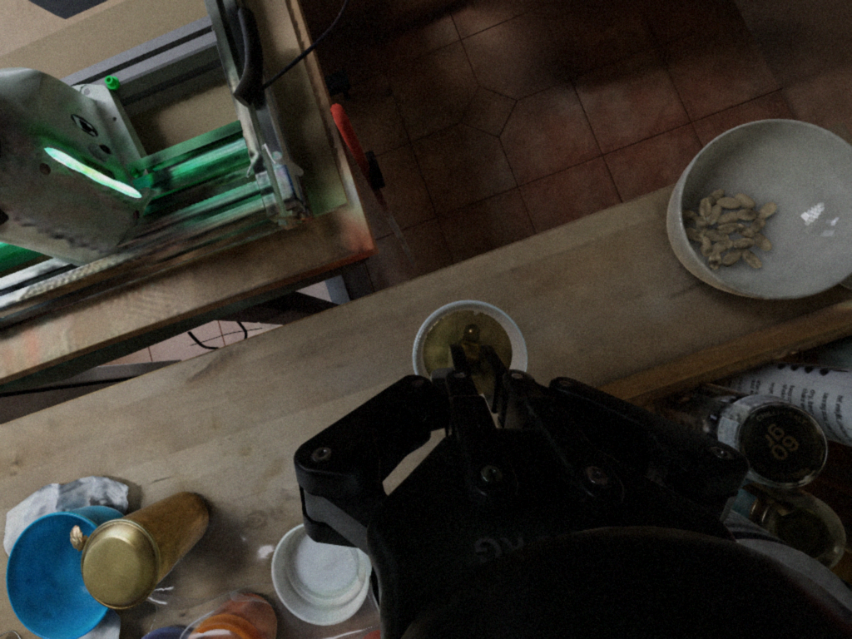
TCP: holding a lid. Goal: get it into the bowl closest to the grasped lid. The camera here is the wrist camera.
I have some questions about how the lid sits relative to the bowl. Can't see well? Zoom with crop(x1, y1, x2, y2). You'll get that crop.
crop(300, 220, 550, 470)
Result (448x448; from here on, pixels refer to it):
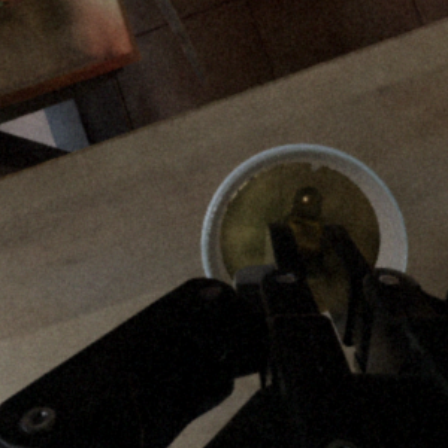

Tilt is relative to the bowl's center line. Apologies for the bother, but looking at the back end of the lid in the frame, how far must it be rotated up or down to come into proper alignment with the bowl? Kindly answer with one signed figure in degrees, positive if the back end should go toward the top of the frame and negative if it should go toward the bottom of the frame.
+12°

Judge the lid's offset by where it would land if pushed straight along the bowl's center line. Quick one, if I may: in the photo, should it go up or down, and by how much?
Down, 5.1 mm

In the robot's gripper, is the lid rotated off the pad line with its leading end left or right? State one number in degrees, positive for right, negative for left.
6

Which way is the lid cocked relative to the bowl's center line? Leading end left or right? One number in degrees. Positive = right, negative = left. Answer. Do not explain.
-1

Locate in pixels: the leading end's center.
(298,240)

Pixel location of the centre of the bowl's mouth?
(304,248)

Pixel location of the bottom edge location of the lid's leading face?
(298,314)

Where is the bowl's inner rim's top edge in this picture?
(304,151)

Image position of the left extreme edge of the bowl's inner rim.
(207,247)

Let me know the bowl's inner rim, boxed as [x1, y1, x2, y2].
[209, 152, 404, 346]

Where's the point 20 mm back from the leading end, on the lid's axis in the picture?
(302,255)

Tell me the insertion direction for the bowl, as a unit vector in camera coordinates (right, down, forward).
[0.09, 0.06, 0.99]

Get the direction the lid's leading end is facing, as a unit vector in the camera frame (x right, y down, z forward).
[0.08, -0.15, 0.99]

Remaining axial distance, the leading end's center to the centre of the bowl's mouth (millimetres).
Hard to tell when looking along the axis: about 17 to 41 mm. A look from the side would help.

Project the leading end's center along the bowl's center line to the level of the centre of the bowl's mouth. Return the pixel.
(295,236)
